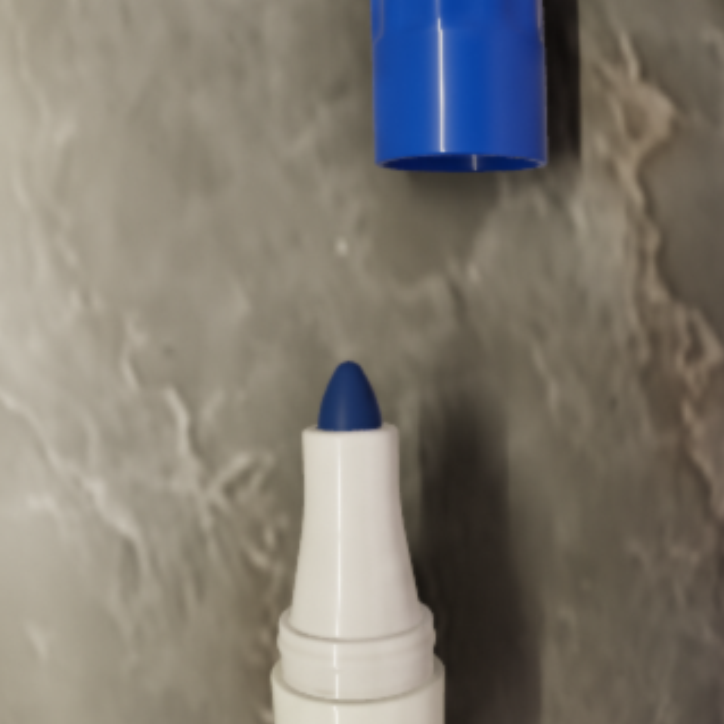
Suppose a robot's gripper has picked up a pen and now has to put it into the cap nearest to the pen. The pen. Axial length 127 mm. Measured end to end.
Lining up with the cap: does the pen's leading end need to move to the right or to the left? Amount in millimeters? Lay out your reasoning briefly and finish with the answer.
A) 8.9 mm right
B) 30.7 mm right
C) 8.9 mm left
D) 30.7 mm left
Leading end at (348, 360), cap at (461, 164)
Gap along the axis ≈ 15.4 mm
Pushed straight in, it lands at (340, 148)
Its miss has a component of 119.0 px to the left
Scale that way ≈ 13.4 px/mm
Offset = 119.0 / 13.4 = 8.9 mm
Answer: A
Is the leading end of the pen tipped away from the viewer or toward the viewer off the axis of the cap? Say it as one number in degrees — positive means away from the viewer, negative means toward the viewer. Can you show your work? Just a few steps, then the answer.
If it were straight, the pen would be seen about 97° from end-on
It's seen about 93° from end-on
Its tail end leans 97 - 93 = 4° toward the viewer, so its leading end points away from the viewer
Answer: 4
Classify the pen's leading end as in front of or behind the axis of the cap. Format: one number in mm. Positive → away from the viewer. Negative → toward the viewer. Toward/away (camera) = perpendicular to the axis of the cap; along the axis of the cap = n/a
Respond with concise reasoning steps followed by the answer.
Leading end at (348, 360), cap at (461, 164)
Gap along the axis ≈ 15.4 mm
Pushed straight in, it lands at (340, 148)
Its miss has a component of 18.3 px toward the viewer
Scale that way ≈ 1.52 px/mm
Offset = 18.3 / 1.52 = 12.0 mm
Answer: -12.0
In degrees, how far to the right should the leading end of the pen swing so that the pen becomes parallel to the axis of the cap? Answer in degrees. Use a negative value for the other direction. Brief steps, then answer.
Leading end at (348, 360)
20 mm back along its center line: (355, 623)
If it were straight, that would be at (359, 617)
The difference has a component of 2.6 px to the left
At about 12.81 px/mm, that's 2.6 / 12.81 = 0.2 mm
Its tail end leans asin(0.2 / 20) = 1° that way, so its leading end points to the right
Answer: -1
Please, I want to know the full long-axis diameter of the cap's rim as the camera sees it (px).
150 px
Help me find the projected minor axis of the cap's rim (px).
16 px
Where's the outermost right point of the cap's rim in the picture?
(536, 165)
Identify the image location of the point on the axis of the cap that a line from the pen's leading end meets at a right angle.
(463, 342)
